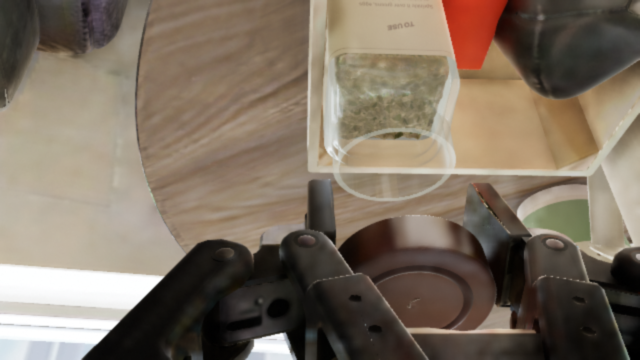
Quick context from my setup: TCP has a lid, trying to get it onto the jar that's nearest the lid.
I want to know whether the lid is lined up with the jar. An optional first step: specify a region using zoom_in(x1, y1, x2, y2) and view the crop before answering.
zoom_in(230, 20, 570, 360)
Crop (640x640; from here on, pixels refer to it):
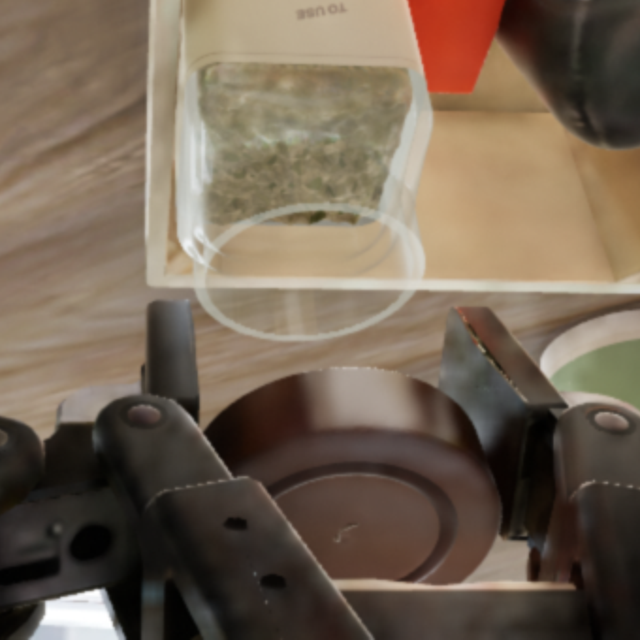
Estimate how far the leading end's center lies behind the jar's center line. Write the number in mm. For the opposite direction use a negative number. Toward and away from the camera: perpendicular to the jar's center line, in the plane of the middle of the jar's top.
5.1
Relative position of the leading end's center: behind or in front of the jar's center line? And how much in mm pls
Behind, 5.1 mm
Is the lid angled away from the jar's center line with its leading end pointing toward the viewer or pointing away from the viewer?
Away
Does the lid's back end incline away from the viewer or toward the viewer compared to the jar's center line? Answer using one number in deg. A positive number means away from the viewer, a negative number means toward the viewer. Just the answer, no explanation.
-16
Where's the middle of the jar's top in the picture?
(308, 278)
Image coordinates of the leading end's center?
(332, 473)
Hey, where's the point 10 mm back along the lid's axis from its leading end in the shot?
(342, 525)
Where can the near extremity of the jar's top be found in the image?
(299, 203)
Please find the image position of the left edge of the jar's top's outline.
(194, 291)
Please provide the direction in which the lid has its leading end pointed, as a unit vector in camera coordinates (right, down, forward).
[-0.01, -0.62, 0.78]
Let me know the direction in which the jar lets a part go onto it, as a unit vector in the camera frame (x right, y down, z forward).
[-0.01, -0.81, 0.58]
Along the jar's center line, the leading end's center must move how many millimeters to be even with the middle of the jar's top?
33.4 mm
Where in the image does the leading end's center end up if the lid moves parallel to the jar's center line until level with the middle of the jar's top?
(311, 295)
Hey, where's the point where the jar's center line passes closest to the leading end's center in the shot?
(329, 458)
